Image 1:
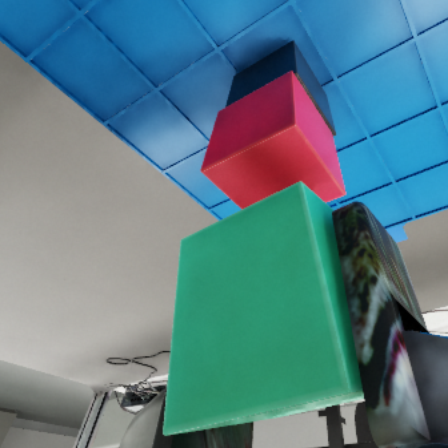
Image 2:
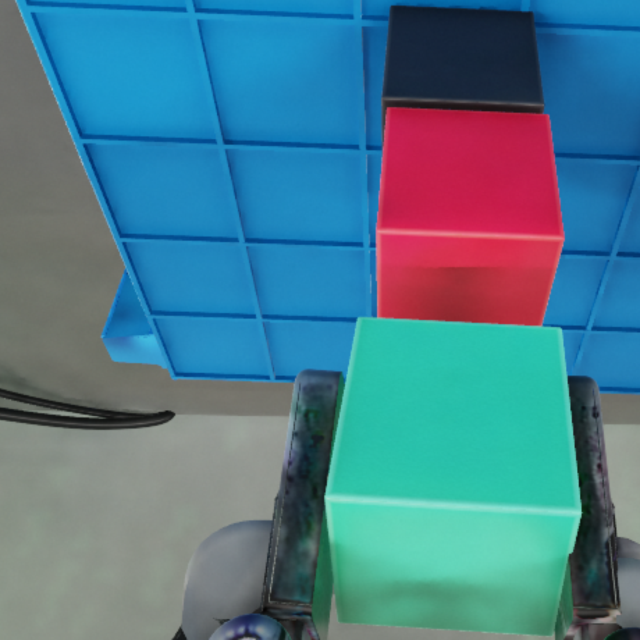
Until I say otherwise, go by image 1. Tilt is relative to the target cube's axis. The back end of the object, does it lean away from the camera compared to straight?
Yes
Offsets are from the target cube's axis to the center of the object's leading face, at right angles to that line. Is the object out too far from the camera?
No
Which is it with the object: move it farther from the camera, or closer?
Move it farther from the camera, 2 mm.
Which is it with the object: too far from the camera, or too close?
Too close to the camera, 2 mm.
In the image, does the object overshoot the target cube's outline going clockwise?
No.
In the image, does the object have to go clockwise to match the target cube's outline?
Yes.
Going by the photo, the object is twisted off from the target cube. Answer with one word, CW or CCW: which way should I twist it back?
CW
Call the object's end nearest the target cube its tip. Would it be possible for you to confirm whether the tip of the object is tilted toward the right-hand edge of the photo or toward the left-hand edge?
It is tilted toward the left-hand edge.
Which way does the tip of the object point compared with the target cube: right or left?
Left
